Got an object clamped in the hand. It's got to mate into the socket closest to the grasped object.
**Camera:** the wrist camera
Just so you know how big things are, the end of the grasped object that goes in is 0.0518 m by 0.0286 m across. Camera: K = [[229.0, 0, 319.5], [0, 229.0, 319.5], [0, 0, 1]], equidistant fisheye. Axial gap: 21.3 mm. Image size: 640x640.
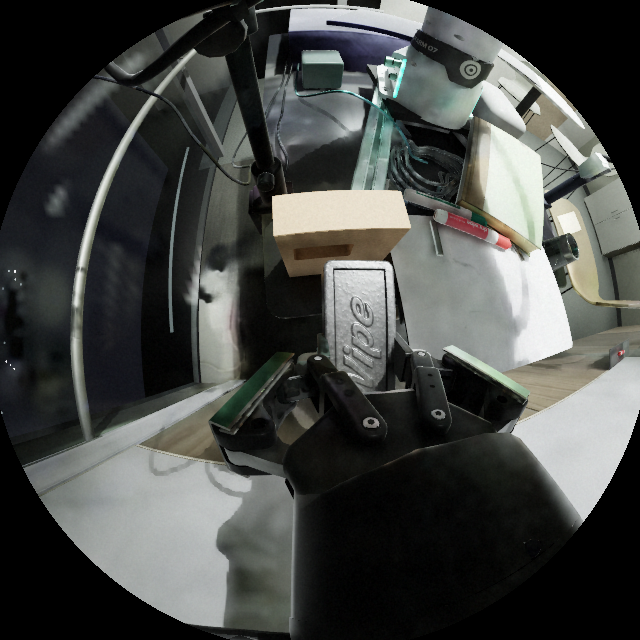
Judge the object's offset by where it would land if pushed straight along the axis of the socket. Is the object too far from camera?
No
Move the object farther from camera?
Yes
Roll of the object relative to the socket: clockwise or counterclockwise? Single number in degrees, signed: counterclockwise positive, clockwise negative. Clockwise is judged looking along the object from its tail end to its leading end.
+1.0
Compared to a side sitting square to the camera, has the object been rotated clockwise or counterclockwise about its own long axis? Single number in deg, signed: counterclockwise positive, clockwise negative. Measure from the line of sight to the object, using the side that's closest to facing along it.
-10.2
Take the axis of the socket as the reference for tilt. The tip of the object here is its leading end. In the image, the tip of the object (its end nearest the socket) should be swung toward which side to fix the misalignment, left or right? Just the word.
left
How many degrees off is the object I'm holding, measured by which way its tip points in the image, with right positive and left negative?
5.2°
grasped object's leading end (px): x=355, y=263
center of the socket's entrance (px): x=322, y=252
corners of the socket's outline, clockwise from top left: x=291, y=249, x=354, y=243, x=349, y=255, x=294, y=260
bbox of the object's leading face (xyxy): [324, 258, 389, 268]
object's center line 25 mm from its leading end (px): x=356, y=296
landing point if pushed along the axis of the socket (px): x=351, y=238
